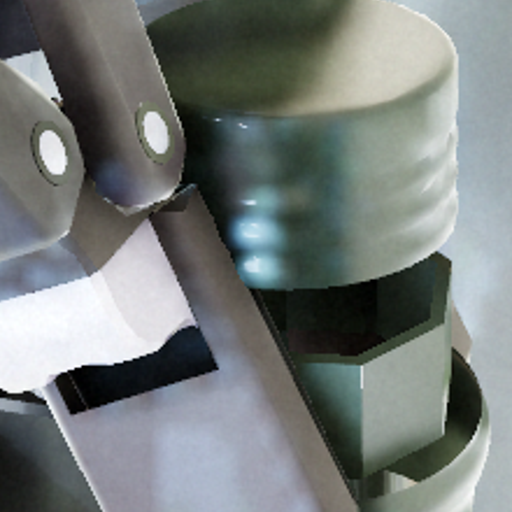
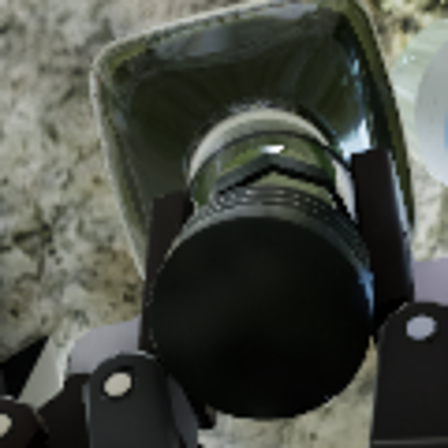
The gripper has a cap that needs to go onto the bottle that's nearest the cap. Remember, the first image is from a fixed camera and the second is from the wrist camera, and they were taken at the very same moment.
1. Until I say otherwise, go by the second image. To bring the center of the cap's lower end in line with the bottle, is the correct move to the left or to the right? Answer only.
right
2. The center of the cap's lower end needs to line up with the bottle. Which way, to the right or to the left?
right
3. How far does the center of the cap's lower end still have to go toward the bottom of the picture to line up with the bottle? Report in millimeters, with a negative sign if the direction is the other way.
-4.4
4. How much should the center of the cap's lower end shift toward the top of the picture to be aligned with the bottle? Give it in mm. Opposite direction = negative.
4.4
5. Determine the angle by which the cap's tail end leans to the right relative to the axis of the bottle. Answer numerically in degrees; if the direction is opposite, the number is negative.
-8
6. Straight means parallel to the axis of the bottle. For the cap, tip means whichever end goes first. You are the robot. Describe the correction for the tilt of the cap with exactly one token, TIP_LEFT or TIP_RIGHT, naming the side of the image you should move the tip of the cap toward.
TIP_LEFT
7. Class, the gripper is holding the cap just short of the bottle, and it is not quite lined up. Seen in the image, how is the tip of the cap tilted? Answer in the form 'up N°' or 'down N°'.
up 6°
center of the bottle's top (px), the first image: (321, 285)
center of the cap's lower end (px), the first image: (292, 217)
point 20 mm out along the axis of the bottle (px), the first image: (320, 109)
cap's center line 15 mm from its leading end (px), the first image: (289, 71)
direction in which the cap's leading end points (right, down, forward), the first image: [0.01, 0.91, 0.42]
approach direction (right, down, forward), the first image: [0.00, 0.82, 0.57]
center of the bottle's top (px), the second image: (279, 244)
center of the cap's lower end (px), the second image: (270, 280)
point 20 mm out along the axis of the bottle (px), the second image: (288, 278)
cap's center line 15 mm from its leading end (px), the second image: (260, 319)
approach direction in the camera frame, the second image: [-0.05, -0.10, 0.99]
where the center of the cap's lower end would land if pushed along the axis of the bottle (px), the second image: (268, 271)
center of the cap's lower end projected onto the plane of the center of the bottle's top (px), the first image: (292, 261)
